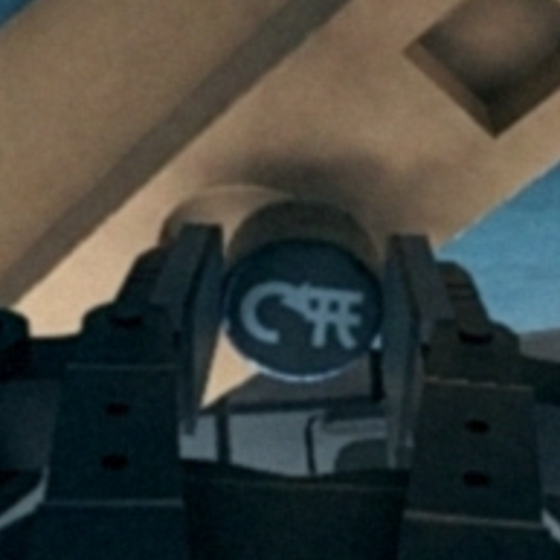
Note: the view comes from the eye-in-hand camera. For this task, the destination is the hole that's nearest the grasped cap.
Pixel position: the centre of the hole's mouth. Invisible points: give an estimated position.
(246, 256)
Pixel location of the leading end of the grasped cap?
(302, 267)
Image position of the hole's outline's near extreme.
(250, 184)
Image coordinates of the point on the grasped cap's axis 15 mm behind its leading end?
(301, 304)
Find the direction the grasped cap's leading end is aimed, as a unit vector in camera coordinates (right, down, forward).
[0.01, -0.28, 0.96]
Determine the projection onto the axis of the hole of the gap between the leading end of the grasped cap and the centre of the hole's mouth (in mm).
5 mm
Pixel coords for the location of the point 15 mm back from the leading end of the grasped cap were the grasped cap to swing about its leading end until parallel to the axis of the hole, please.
(300, 323)
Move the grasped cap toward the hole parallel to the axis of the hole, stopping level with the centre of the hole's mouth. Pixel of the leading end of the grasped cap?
(303, 250)
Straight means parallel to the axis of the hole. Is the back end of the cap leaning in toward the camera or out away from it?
toward
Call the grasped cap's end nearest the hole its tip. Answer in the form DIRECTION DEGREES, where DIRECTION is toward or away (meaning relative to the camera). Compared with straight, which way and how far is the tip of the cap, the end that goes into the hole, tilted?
away 16.8
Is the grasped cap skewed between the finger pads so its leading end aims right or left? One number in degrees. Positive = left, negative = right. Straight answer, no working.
0.0
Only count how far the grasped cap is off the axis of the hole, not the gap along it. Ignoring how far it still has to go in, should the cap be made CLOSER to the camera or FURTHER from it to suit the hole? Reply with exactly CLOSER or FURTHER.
FURTHER
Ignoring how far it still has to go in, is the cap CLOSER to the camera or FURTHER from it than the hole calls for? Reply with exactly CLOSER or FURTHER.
CLOSER
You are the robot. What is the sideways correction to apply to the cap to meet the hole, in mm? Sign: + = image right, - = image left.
-11 mm
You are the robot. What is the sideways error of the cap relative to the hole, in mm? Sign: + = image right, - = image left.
+11 mm
